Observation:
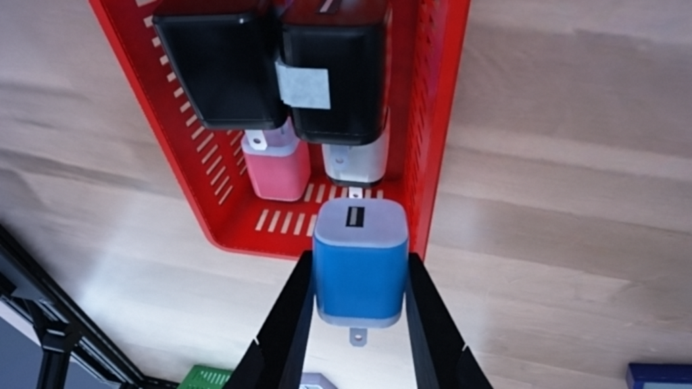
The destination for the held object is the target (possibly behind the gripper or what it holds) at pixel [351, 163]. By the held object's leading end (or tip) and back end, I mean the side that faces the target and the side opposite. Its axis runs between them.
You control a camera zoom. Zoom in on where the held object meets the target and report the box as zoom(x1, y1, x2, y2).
zoom(200, 70, 490, 360)
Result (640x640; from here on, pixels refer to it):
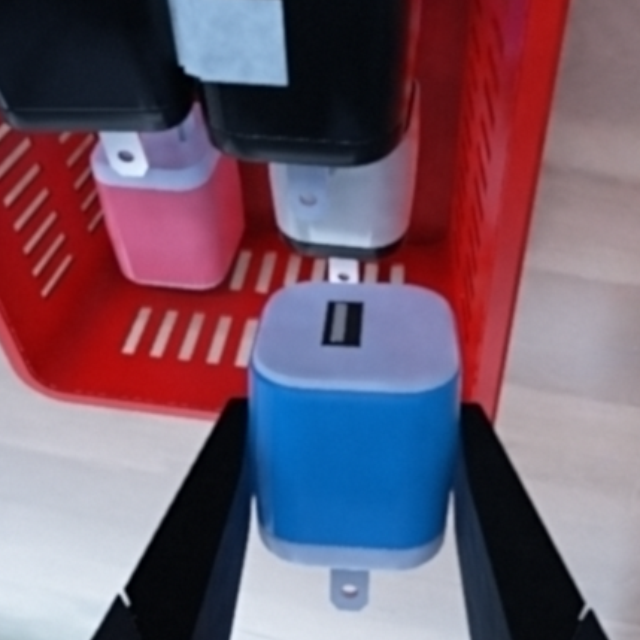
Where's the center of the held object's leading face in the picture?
(358, 363)
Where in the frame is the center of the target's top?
(334, 206)
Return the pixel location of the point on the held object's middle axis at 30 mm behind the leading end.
(350, 483)
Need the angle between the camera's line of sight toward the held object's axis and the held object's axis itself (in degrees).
34°
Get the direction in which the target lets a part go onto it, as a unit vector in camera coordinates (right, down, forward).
[0.18, -0.70, 0.69]
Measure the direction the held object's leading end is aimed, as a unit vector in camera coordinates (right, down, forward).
[0.08, -0.47, 0.88]
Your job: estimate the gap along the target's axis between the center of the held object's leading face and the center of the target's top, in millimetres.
35.9 mm
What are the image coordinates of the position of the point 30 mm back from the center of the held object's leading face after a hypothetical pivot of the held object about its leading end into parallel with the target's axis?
(328, 521)
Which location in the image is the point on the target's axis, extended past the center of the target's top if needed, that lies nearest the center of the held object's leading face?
(298, 343)
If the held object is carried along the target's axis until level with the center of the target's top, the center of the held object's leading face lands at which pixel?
(385, 225)
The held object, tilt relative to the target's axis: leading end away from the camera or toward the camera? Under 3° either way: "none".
away
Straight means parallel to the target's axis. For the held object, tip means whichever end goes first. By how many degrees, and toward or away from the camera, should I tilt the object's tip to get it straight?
18 degrees, toward the camera.
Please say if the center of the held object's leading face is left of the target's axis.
no
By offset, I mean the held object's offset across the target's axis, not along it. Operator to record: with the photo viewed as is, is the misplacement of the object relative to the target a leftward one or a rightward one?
Rightward
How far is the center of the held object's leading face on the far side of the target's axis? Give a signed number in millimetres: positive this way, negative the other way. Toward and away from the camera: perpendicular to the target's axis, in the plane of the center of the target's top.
1.8
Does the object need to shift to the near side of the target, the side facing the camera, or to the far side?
near
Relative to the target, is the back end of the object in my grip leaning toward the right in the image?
Yes
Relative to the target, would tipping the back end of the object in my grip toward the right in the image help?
No
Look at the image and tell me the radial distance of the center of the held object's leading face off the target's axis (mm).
11.0 mm
